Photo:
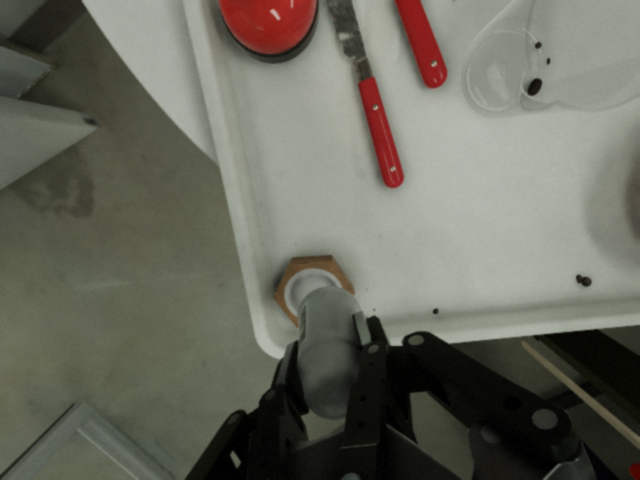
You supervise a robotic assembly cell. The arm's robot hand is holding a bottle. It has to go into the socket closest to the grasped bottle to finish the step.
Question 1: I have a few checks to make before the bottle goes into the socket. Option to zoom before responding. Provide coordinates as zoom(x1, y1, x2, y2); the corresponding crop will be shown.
zoom(180, 210, 450, 480)
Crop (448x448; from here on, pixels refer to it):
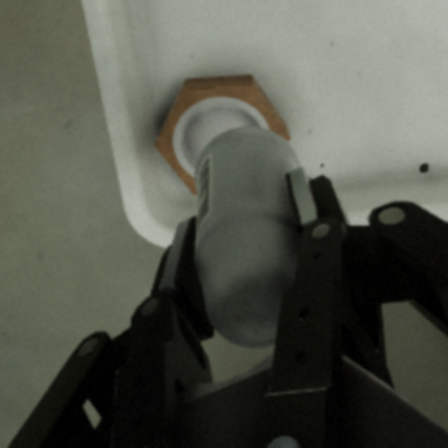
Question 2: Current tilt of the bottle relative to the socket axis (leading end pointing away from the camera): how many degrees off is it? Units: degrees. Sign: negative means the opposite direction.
1
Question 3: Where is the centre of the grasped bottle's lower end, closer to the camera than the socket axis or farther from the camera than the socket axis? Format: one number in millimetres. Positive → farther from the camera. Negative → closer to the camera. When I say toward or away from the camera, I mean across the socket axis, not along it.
-15
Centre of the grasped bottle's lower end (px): (247, 174)
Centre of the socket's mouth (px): (222, 142)
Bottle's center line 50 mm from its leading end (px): (253, 256)
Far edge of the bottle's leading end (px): (247, 220)
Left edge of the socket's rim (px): (180, 142)
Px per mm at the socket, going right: 1.8
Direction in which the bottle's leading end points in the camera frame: [0.00, -0.26, 0.97]
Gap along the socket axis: 56 mm
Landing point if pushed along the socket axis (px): (245, 118)
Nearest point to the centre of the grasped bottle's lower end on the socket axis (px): (218, 204)
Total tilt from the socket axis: 2 deg
